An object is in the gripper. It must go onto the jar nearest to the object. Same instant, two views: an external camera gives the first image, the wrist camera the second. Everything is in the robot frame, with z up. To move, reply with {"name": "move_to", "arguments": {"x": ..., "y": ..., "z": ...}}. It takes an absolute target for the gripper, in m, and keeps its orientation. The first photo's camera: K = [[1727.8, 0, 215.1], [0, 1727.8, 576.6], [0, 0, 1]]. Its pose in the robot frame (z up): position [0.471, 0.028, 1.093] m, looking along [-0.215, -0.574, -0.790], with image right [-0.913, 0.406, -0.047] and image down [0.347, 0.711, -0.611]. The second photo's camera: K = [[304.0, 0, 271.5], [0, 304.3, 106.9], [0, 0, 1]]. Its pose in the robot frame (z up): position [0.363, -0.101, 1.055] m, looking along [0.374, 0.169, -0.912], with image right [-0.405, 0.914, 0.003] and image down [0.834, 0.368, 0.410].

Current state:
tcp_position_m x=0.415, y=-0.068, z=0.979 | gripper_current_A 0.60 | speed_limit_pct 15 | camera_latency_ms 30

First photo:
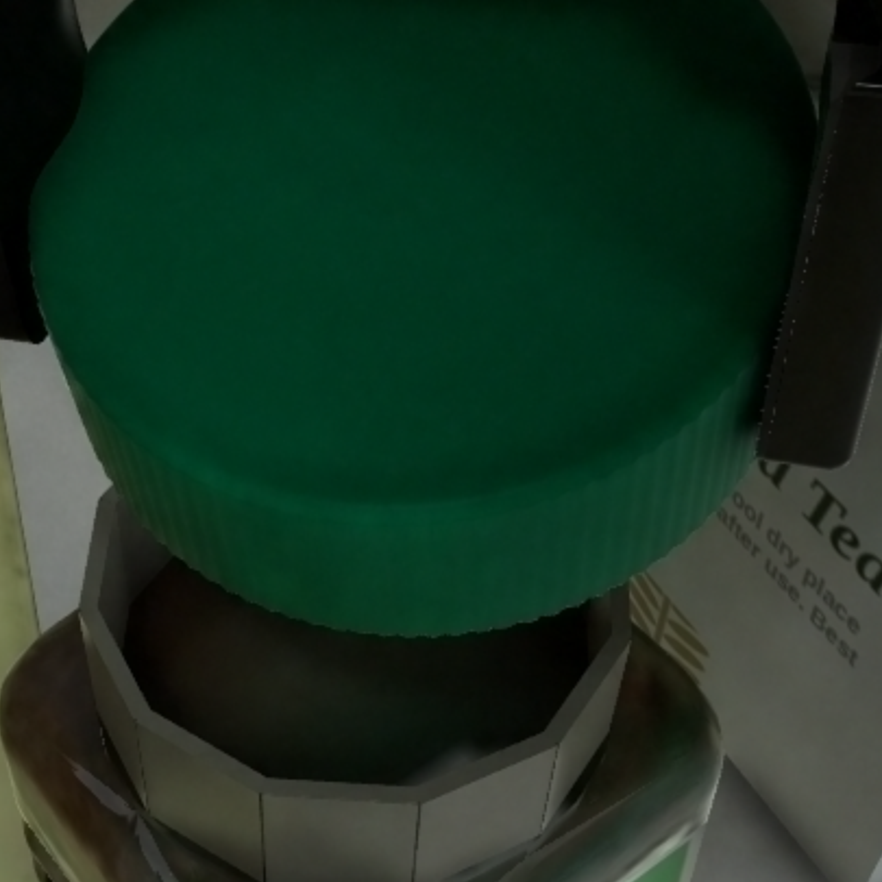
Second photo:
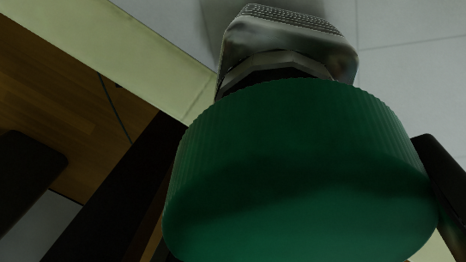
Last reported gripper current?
0.60 A
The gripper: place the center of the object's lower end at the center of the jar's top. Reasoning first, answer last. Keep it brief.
Now at x=0.415, y=-0.068, z=0.979
Move by x=0.007, y=0.000, z=-0.035
x: 0.415 + 0.007 = 0.422
y: -0.068 + 0.000 = -0.068
z: 0.979 - 0.035 = 0.944
Answer: {"name": "move_to", "arguments": {"x": 0.422, "y": -0.068, "z": 0.944}}
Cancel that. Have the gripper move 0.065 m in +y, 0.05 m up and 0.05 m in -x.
{"name": "move_to", "arguments": {"x": 0.365, "y": -0.003, "z": 1.029}}
